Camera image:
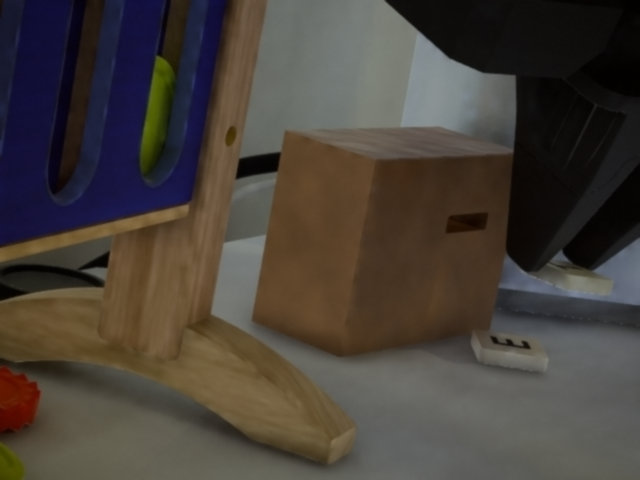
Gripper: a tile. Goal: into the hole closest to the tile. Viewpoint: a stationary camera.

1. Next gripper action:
Swing the tile's back end 2° up in the image and 12° away from the camera, pivoting on its leading end. Turn it 6° counterclockwise, as seen from its back end. Move the tile 4.6 mm up in the image and 3.5 mm toward the camera. Then push it straight in.
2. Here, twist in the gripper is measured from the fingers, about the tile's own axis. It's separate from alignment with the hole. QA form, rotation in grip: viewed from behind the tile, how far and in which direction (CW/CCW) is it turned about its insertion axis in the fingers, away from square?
7° CW
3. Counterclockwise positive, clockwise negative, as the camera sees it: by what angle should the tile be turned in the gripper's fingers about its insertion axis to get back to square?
7°
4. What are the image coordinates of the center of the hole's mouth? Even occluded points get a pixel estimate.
(467, 222)
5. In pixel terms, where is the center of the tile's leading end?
(540, 265)
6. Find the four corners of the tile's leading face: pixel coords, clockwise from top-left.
(519, 253), (566, 260), (561, 276), (514, 269)
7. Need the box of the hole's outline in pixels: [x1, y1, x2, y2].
[445, 212, 488, 233]
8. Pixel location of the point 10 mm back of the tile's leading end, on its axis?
(566, 275)
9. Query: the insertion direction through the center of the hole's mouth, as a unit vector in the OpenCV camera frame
[-0.75, -0.28, 0.60]
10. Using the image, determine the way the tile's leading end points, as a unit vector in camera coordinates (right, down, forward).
[-0.61, -0.27, 0.74]
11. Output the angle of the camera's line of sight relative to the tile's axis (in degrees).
49
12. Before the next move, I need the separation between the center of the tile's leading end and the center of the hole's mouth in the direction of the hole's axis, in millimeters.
24.8
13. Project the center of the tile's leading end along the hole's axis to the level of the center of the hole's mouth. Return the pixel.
(468, 240)
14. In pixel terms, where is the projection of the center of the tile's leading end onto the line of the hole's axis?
(540, 247)
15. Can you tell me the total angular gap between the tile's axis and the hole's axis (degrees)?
12
